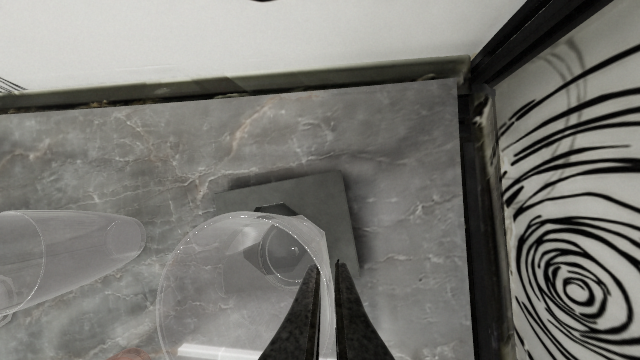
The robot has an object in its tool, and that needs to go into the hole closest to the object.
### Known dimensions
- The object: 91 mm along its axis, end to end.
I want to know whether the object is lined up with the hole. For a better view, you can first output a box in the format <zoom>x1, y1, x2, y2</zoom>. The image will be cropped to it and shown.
<zoom>180, 130, 390, 340</zoom>
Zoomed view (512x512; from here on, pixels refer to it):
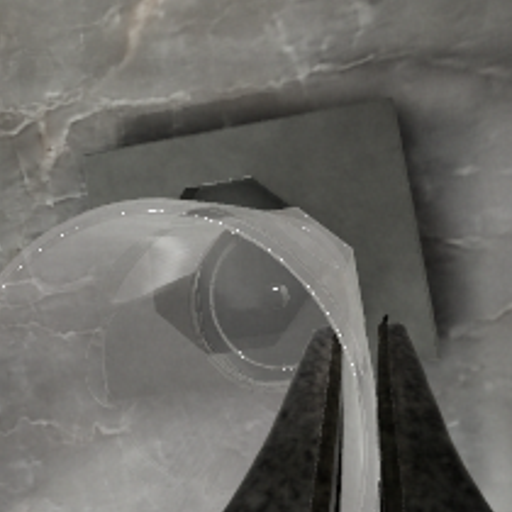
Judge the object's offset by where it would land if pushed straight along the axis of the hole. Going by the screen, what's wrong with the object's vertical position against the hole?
It's low
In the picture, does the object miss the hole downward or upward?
It misses downward in the picture.
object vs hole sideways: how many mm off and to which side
19.6 mm, right
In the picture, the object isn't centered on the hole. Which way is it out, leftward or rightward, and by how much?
Rightward, 19.6 mm
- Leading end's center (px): (277, 295)
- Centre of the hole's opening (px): (229, 264)
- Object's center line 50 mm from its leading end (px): (229, 345)
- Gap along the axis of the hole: 1.4 mm
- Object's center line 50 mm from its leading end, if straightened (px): (230, 346)
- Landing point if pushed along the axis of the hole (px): (278, 294)
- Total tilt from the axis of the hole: 0°
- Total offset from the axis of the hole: 22.3 mm
